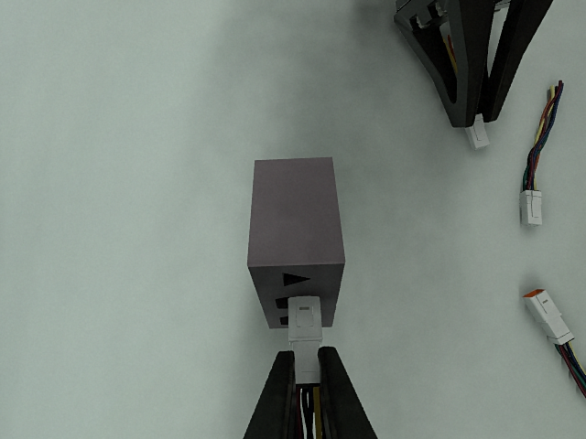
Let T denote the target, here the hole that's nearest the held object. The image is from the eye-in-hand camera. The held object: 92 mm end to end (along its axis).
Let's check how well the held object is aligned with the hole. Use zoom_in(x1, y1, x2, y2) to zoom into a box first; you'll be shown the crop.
zoom_in(220, 259, 400, 439)
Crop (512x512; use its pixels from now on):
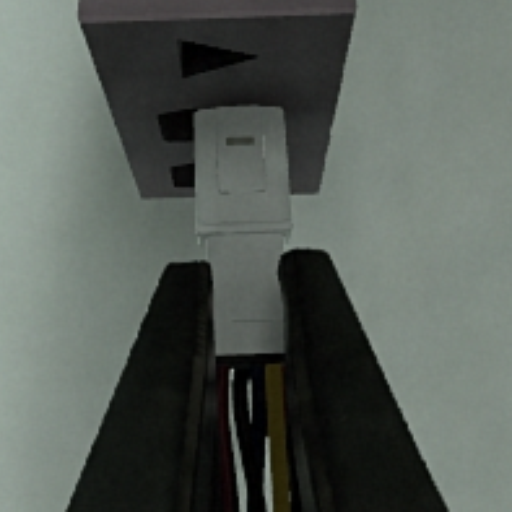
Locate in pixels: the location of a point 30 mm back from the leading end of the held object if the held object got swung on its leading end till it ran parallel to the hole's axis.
(249, 400)
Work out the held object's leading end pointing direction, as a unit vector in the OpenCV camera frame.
[-0.03, -0.83, 0.56]
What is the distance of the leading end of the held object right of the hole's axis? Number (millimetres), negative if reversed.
3
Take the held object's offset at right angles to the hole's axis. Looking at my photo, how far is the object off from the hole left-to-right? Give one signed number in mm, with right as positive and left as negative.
+3 mm
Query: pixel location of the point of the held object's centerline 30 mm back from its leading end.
(252, 400)
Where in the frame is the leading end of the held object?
(238, 117)
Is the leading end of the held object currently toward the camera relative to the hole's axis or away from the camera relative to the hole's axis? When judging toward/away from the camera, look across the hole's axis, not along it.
toward
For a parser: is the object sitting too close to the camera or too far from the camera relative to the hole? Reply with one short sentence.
It is too close to the camera.
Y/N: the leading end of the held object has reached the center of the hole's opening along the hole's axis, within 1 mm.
yes
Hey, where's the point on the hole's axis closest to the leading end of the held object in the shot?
(213, 128)
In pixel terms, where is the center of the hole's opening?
(213, 125)
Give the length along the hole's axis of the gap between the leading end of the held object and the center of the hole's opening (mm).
0 mm
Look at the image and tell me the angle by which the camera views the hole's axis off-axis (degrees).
70°
